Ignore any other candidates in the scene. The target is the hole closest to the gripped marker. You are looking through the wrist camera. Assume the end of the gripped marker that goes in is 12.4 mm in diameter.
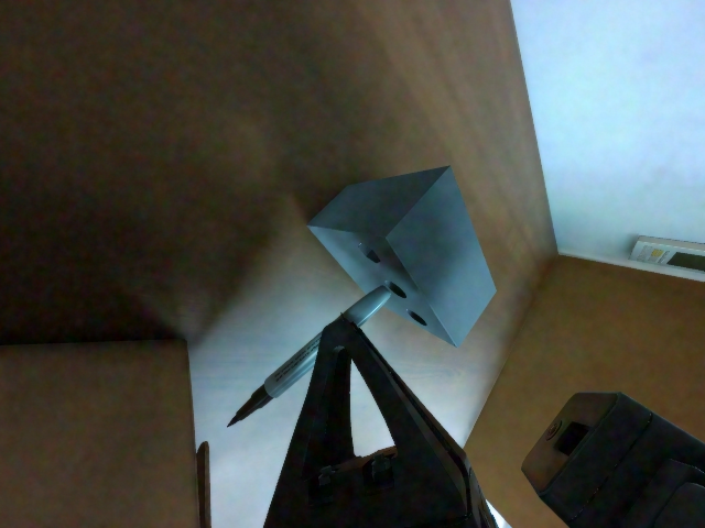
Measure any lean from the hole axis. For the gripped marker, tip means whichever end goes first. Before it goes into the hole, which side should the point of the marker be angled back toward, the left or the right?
It should be angled back toward the left.
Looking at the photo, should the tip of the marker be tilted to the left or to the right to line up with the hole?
To the left.
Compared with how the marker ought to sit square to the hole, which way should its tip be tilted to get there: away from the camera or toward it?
Away from the camera
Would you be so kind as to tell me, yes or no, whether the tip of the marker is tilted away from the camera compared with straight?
No
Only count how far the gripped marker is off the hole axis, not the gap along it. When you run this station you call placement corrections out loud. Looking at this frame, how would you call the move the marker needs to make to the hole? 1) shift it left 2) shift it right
2
